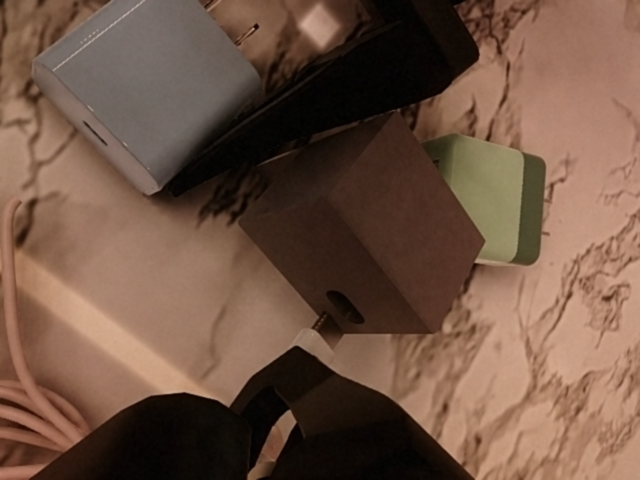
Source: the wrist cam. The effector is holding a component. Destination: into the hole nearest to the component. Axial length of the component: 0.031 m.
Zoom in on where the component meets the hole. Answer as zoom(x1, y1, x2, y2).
zoom(280, 280, 390, 390)
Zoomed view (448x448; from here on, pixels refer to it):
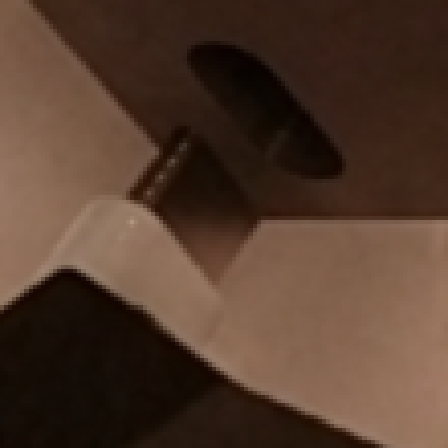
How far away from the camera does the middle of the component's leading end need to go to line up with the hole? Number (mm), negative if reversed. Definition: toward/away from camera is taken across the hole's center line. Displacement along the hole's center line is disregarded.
-8
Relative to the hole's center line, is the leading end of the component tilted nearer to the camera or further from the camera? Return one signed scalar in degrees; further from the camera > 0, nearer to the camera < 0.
6
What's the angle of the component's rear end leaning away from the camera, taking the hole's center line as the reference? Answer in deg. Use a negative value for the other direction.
-6
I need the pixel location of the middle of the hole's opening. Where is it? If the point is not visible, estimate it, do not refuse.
x=265, y=112
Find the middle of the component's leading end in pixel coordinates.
x=218, y=174
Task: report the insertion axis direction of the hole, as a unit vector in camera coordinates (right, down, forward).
[0.52, -0.68, 0.52]
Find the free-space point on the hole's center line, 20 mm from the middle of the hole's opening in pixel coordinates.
x=83, y=384
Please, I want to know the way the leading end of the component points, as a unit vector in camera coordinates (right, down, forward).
[0.50, -0.62, 0.61]
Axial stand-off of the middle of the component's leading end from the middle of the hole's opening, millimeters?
1 mm
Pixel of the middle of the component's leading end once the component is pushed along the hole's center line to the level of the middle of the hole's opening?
x=229, y=157
